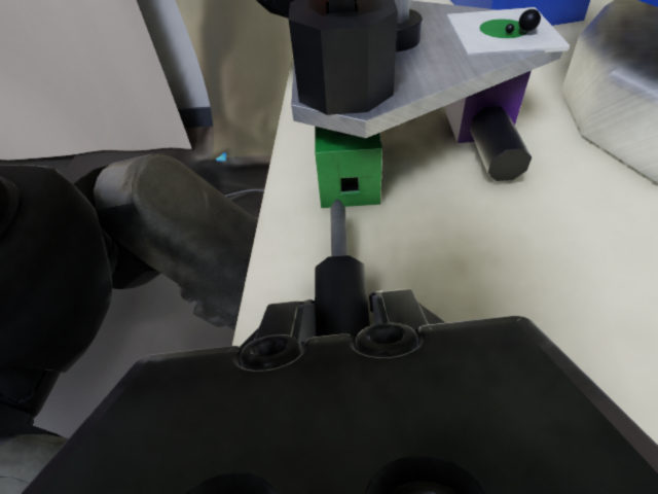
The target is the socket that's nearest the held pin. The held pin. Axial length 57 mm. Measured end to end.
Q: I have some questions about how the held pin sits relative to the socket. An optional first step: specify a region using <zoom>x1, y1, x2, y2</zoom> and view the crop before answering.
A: <zoom>270, 160, 390, 280</zoom>
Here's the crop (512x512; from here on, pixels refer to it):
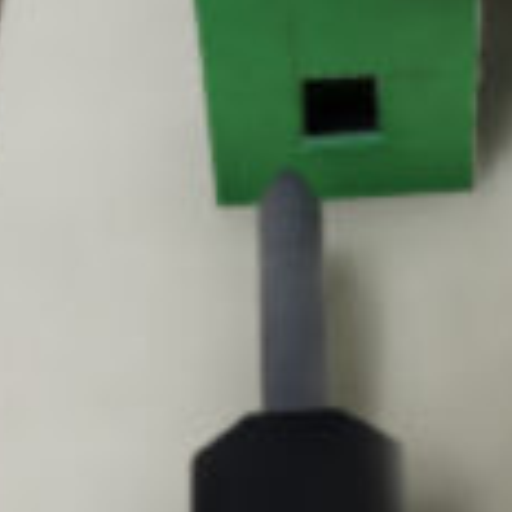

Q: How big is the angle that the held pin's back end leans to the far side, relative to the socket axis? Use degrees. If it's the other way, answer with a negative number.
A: +1

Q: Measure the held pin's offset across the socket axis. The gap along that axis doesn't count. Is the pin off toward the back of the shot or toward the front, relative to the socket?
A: Toward the front

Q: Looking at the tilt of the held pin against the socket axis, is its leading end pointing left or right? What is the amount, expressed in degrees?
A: 0 degrees

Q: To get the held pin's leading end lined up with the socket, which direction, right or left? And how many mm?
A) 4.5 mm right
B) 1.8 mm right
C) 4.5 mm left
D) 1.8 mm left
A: A

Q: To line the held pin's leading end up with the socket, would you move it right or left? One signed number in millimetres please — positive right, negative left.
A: +4.5
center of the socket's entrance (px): (341, 110)
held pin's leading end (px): (288, 175)
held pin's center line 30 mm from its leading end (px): (300, 481)
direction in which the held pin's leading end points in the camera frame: [-0.01, -0.76, 0.65]
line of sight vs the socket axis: 40 degrees

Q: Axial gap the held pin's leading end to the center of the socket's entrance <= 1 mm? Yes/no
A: no
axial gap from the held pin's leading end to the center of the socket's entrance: 9.4 mm
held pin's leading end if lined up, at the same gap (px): (346, 188)
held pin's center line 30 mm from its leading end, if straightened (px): (298, 477)
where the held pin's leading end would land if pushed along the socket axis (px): (285, 98)
